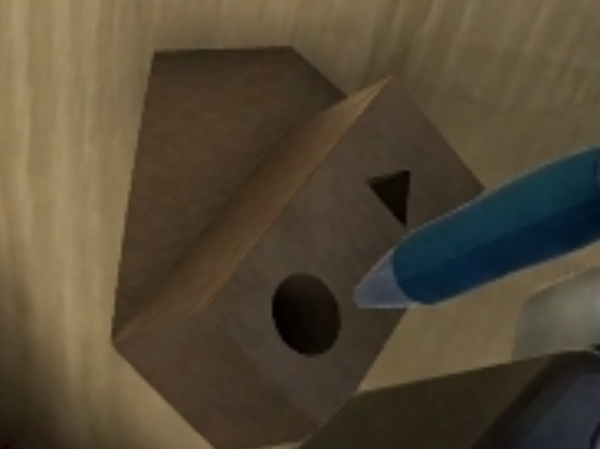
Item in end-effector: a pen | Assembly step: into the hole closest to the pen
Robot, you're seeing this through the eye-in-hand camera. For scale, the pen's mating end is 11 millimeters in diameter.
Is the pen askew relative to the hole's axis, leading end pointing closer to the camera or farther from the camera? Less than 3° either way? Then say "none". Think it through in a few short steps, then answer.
If it were straight, the pen would be seen about 38° from end-on
It's seen about 43° from end-on
Its rear end leans 43 - 38 = 5° farther from the camera, so its leading end points closer to the camera
=> Closer

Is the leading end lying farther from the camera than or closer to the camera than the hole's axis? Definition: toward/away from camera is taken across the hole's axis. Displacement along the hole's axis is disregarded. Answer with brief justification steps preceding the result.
Leading end at (355, 299), hole at (306, 314)
Gap along the axis ≈ 7.2 mm
Pushed straight in, it lands at (328, 308)
Its miss has a component of 22.5 px farther from the camera
Scale that way ≈ 5.14 px/mm
Offset = 22.5 / 5.14 = 4.4 mm
=> Farther
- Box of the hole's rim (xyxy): [271, 273, 340, 356]
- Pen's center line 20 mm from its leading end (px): (443, 261)
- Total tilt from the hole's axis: 6°
